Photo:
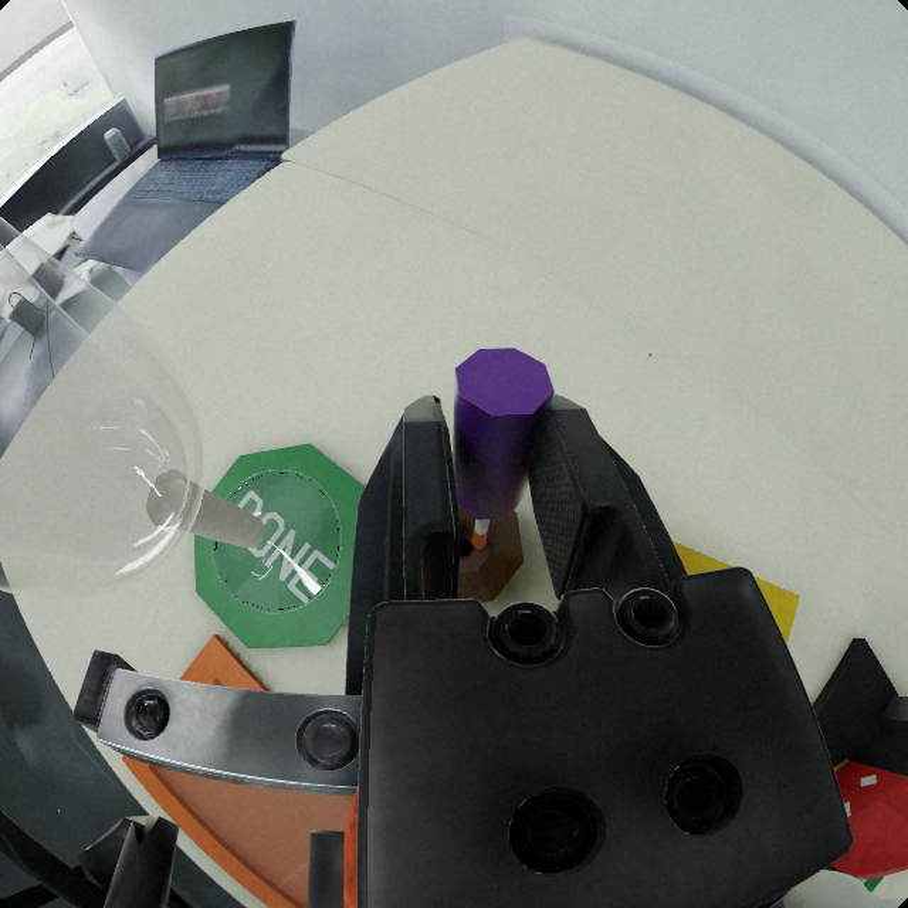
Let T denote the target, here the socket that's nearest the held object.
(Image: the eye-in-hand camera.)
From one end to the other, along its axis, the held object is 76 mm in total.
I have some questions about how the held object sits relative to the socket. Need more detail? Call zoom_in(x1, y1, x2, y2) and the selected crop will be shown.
zoom_in(410, 480, 560, 630)
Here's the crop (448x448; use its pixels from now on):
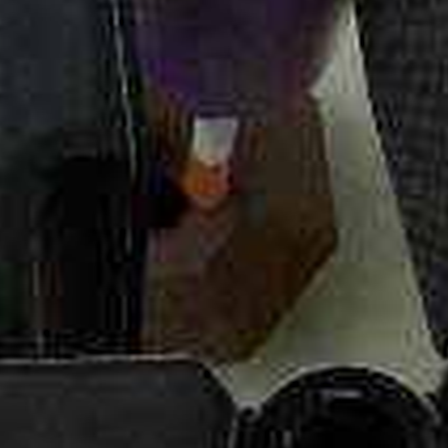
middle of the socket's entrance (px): (149, 180)
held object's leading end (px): (204, 193)
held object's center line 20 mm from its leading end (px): (217, 111)
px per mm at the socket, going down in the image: 8.7
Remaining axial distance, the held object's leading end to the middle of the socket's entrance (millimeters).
Hard to tell from nearly end-on: roughly 0 to 15 mm. A look from the side would help.
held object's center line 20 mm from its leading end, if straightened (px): (206, 166)
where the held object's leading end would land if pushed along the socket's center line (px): (203, 196)
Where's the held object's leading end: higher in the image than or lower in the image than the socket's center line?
lower
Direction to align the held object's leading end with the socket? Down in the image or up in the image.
up
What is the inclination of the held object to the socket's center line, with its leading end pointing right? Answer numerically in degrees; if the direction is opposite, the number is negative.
-3
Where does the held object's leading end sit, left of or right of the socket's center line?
right
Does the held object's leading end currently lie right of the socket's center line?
yes
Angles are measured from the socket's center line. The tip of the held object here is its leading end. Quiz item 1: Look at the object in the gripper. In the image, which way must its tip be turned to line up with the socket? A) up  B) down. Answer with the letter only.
A
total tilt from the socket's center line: 16 degrees
